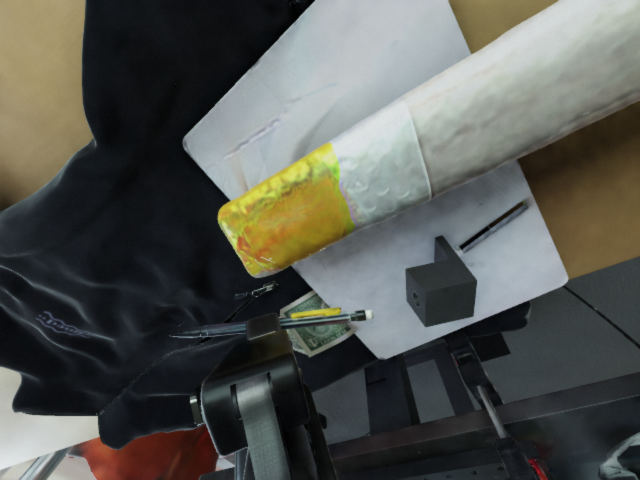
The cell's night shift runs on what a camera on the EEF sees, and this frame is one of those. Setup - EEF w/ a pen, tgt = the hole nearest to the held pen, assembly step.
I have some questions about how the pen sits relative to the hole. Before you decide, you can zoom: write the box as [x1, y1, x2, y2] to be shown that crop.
[290, 240, 430, 380]
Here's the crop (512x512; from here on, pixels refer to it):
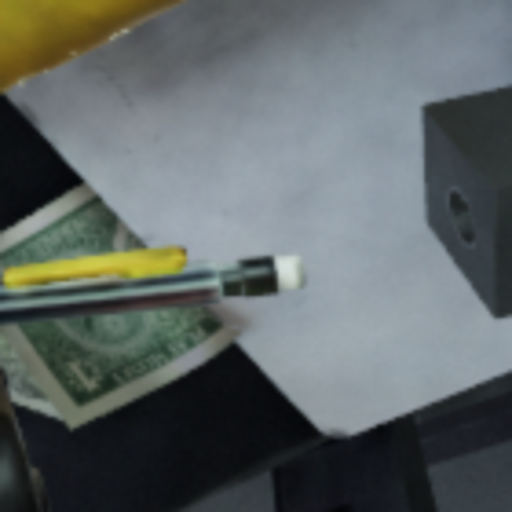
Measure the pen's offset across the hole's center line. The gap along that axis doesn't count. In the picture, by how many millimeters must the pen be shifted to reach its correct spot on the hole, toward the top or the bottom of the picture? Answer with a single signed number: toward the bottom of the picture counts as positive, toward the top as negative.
-3.4 mm
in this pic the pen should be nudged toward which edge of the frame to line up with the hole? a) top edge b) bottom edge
a
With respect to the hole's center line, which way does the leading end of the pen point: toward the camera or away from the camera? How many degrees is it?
toward, 2°
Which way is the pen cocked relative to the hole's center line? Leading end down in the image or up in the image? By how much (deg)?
down, 6°
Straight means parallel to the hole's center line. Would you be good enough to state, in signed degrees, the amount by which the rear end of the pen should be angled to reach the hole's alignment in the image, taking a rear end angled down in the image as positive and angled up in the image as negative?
+6°
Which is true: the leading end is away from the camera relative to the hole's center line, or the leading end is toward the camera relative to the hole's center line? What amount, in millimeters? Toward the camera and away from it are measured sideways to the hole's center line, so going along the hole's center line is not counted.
away, 3.7 mm
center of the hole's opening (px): (461, 217)
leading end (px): (303, 271)
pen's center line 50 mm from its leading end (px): (45, 299)
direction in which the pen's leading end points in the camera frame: [0.99, -0.12, -0.03]
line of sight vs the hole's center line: 71°
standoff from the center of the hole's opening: 31.5 mm
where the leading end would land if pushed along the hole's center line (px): (460, 236)
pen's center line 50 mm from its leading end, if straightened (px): (48, 328)
